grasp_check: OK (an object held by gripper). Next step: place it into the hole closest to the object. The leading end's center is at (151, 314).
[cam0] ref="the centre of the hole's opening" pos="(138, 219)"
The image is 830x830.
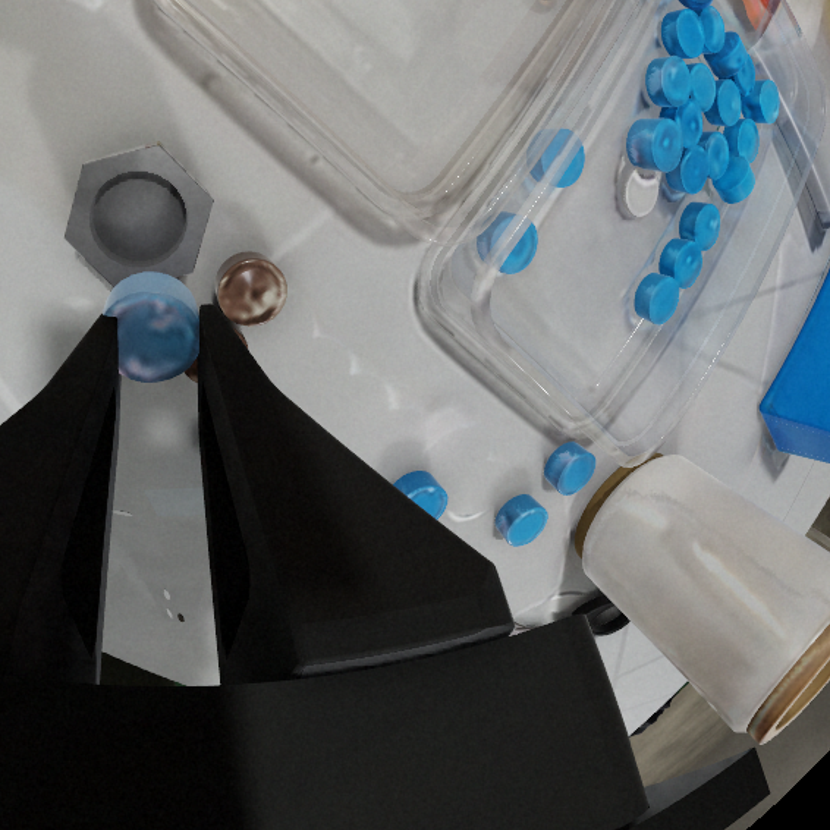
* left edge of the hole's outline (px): (89, 220)
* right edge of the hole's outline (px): (187, 219)
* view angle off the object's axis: 25°

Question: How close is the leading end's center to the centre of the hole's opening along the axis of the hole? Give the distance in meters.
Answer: Can't tell exactly when looking along the axis: probably 0.012 to 0.027 m. A side view would settle it.
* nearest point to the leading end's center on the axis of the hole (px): (134, 237)
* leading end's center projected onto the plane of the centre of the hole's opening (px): (152, 285)

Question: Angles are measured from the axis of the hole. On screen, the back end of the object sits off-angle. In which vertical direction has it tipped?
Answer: Down

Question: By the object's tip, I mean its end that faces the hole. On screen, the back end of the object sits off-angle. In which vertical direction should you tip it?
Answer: Up

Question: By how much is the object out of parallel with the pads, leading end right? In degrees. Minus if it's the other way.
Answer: 0

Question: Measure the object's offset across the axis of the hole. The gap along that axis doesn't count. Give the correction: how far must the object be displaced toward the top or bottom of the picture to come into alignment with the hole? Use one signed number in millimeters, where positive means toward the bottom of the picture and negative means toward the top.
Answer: -16 mm
